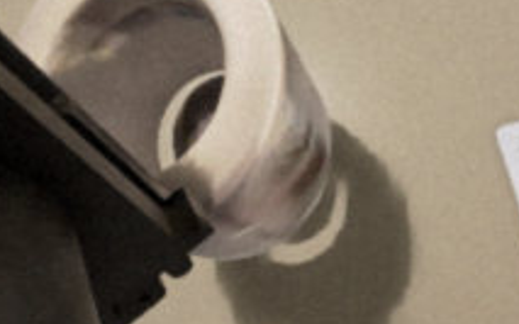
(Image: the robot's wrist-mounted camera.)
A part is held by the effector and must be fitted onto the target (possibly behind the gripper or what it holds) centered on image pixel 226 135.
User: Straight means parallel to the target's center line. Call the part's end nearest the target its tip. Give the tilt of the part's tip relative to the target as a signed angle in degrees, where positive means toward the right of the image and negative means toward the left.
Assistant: +3°

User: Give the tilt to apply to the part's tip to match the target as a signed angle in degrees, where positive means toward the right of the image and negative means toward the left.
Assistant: -3°

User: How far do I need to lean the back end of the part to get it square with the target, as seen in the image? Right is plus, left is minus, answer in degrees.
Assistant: 3°

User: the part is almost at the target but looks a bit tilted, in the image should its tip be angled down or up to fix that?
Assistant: its tip should be angled up.

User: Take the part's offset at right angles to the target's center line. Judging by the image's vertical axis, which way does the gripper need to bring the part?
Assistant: Up
